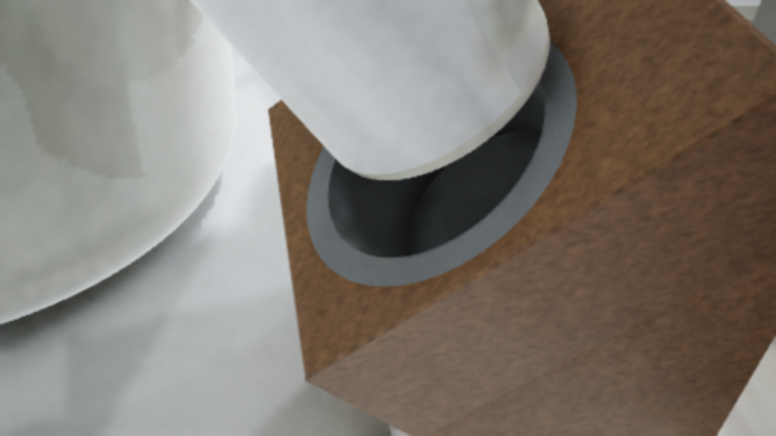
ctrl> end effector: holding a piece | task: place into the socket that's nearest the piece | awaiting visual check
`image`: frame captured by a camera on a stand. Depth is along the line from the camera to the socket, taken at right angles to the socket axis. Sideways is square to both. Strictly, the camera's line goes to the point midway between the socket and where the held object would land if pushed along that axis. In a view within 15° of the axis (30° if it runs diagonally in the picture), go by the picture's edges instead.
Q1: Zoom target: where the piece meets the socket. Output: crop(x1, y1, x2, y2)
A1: crop(270, 0, 700, 430)
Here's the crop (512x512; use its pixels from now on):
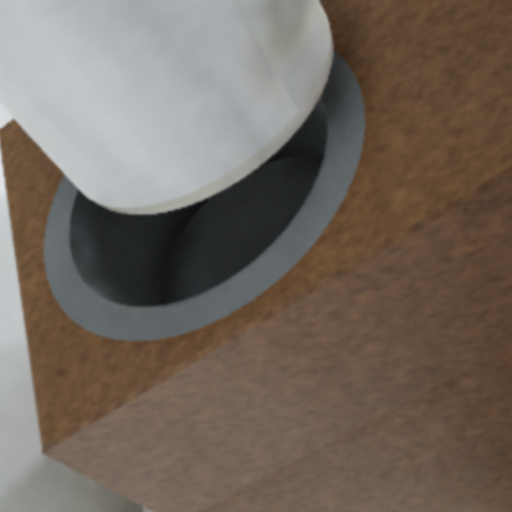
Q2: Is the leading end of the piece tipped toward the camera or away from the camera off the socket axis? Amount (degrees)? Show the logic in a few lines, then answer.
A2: If it were straight, the piece would be seen about 53° from end-on
It's seen about 58° from end-on
Its tail end leans 58 - 53 = 5° away from the camera, so its leading end points toward the camera
Answer: 5° toward
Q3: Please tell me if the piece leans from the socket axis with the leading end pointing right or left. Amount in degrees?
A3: 4° left
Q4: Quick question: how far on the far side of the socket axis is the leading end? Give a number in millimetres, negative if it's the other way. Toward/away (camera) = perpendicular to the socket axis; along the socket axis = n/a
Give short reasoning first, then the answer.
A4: Leading end at (203, 111), socket at (187, 175)
Gap along the axis ≈ 3.0 mm
Pushed straight in, it lands at (212, 122)
Its miss has a component of 22.0 px away from the camera
Scale that way ≈ 3.82 px/mm
Offset = 22.0 / 3.82 = 5.8 mm
Answer: 5.8
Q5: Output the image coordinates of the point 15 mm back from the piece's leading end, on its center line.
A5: (155, 43)
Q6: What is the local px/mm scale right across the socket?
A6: 6.2
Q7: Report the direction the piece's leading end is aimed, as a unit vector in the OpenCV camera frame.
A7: [0.53, 0.59, 0.61]
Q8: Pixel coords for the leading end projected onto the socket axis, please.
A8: (177, 164)
